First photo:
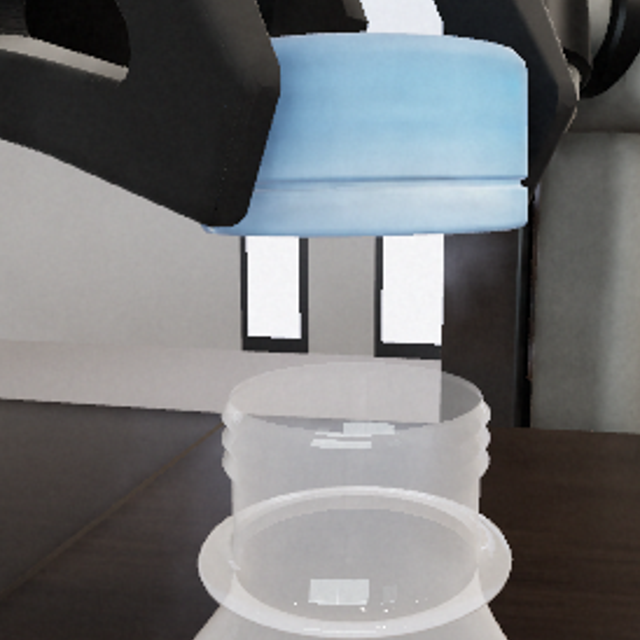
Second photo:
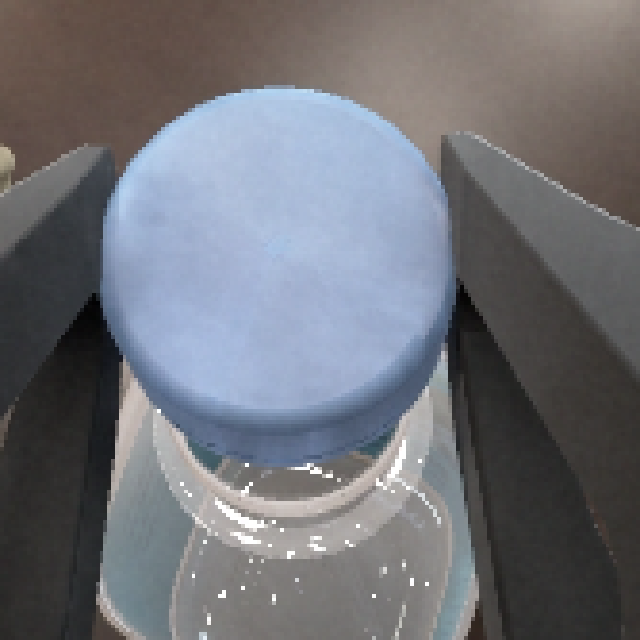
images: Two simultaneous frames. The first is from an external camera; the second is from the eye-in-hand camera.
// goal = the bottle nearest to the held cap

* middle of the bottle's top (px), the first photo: (356, 398)
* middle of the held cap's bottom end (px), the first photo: (365, 228)
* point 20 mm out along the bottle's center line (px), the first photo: (357, 199)
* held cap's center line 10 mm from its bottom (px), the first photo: (363, 121)
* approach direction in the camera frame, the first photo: [-0.01, 0.98, 0.18]
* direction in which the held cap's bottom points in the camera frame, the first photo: [0.02, 0.99, 0.14]
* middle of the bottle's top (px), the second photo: (286, 374)
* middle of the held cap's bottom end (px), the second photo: (283, 301)
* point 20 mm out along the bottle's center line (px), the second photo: (278, 312)
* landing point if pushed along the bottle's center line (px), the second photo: (290, 356)
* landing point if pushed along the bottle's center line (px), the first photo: (364, 403)
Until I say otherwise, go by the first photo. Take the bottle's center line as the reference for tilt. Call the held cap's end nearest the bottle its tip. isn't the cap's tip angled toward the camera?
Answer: yes
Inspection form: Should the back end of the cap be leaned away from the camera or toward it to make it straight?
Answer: The back end should be leaned 2° toward the camera.
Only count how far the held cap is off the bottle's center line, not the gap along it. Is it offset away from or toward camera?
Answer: Toward
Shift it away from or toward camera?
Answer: Away
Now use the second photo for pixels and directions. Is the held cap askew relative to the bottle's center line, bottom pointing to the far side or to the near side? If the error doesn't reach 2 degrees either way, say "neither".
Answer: far side
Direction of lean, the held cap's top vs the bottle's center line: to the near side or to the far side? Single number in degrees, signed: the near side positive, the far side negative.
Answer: 3
